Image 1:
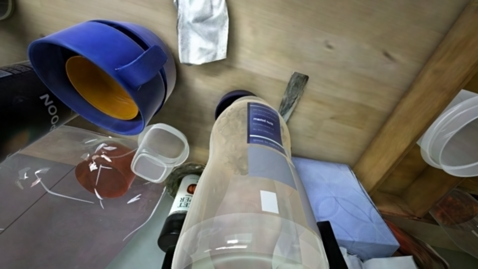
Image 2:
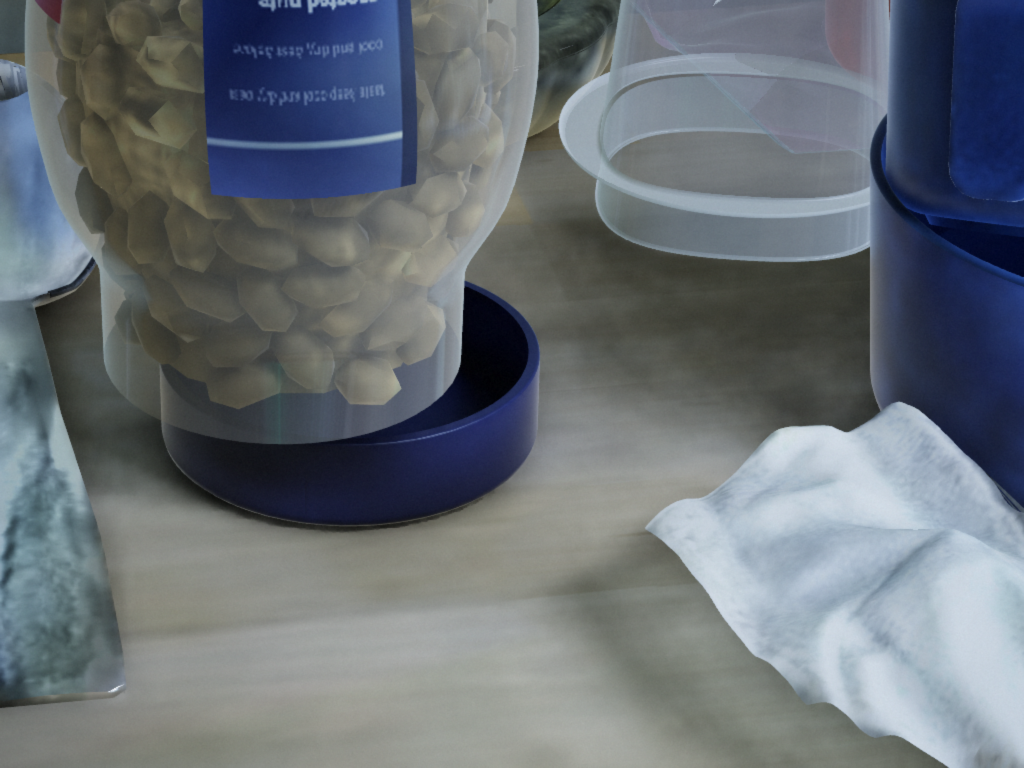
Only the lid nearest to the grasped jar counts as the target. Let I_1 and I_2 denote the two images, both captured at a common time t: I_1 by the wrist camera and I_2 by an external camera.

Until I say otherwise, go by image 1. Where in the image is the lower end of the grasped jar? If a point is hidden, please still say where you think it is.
x=249, y=118
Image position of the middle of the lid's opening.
x=239, y=117
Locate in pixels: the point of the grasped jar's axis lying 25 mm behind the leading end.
x=250, y=127
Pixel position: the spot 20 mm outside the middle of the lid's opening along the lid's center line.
x=239, y=125
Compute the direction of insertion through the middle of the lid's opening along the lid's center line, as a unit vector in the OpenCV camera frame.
[0.04, -0.51, 0.86]
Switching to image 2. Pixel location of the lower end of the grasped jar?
x=283, y=354
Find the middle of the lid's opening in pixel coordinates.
x=350, y=347
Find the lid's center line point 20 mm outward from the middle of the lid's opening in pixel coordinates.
x=349, y=245
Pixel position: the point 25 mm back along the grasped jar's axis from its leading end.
x=281, y=224
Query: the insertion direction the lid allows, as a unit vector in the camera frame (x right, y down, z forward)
[-0.02, 0.87, 0.49]
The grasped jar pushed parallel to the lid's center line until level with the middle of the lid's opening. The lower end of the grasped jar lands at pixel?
x=283, y=366
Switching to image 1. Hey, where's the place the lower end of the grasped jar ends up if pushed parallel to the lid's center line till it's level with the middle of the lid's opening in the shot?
x=249, y=117
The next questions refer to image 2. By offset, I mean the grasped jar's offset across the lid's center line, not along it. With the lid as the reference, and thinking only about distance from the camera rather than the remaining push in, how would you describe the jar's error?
Closer to the camera than the target
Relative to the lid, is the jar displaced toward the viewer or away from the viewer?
Toward the viewer
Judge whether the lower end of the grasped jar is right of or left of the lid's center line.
Left
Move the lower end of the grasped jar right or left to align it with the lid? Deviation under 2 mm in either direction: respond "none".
Right
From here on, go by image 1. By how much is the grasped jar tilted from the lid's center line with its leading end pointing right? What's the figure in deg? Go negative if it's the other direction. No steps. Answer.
0
